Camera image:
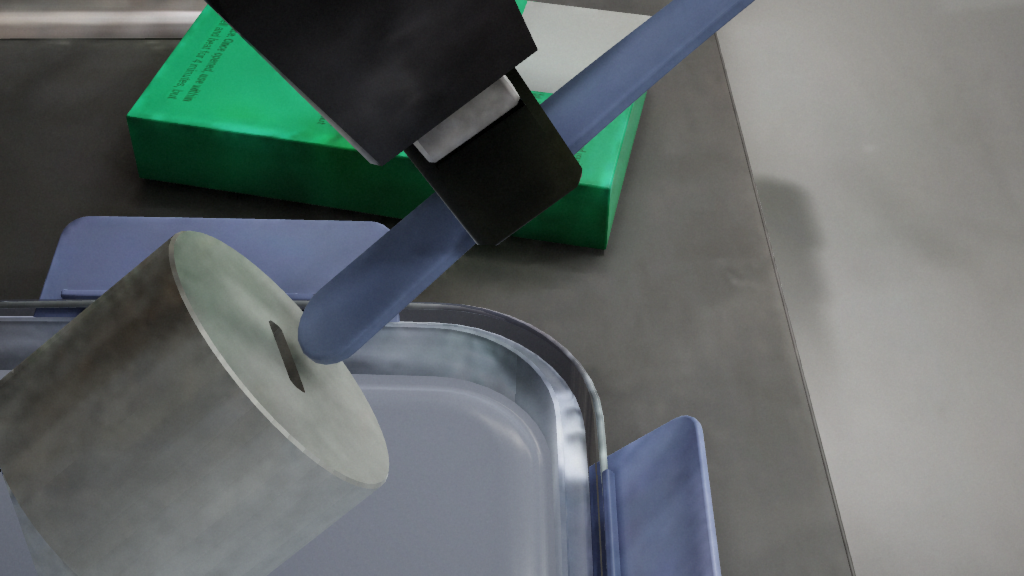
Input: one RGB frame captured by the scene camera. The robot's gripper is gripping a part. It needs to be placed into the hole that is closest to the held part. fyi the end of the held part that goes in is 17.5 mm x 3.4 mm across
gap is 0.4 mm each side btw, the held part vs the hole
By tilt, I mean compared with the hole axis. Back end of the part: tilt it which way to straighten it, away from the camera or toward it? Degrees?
Toward the camera, 3°

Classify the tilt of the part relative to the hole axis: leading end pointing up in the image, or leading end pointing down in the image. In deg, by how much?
down, 1°

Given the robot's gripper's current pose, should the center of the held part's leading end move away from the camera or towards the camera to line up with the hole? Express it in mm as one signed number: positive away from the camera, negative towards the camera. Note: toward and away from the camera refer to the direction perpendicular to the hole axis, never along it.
-1

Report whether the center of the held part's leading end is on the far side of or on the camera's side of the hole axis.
far side

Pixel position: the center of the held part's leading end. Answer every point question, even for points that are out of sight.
(303, 350)

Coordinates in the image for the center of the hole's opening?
(286, 355)

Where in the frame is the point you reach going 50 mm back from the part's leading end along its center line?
(522, 165)

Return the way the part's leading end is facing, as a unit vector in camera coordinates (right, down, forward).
[-0.76, 0.64, 0.08]

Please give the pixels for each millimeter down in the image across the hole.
5.8

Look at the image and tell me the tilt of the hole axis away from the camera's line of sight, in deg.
73°

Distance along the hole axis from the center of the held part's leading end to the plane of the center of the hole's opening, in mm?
3 mm

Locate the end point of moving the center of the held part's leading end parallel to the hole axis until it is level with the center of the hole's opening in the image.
(292, 359)

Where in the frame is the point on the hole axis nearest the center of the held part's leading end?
(297, 345)
